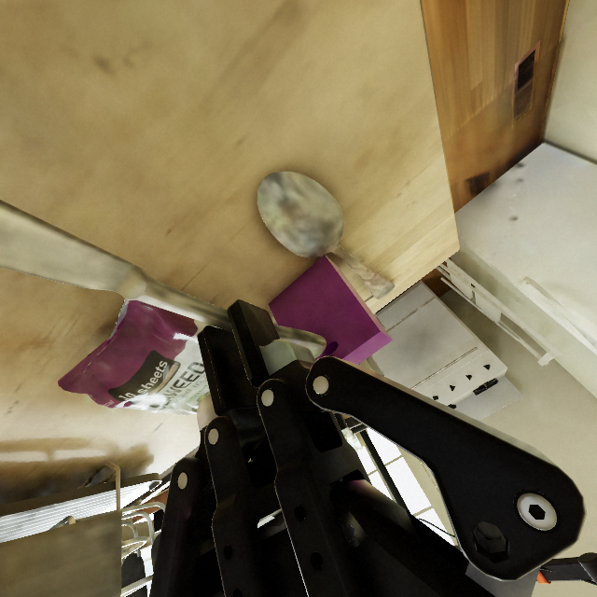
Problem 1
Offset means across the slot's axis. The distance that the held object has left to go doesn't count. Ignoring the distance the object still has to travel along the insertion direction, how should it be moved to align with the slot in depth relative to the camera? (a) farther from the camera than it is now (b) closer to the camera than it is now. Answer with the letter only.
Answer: b
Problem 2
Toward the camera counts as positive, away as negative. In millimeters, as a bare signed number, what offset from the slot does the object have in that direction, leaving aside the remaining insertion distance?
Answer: -2
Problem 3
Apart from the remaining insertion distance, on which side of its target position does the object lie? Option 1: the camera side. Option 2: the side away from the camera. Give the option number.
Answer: 2
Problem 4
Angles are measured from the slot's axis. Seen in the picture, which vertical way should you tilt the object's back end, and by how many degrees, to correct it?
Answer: Down, 2°
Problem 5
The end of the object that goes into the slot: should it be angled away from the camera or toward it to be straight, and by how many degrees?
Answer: Away from the camera, 2°
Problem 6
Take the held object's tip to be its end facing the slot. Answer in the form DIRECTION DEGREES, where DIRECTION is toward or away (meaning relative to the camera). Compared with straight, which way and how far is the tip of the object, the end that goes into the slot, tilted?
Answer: toward 2
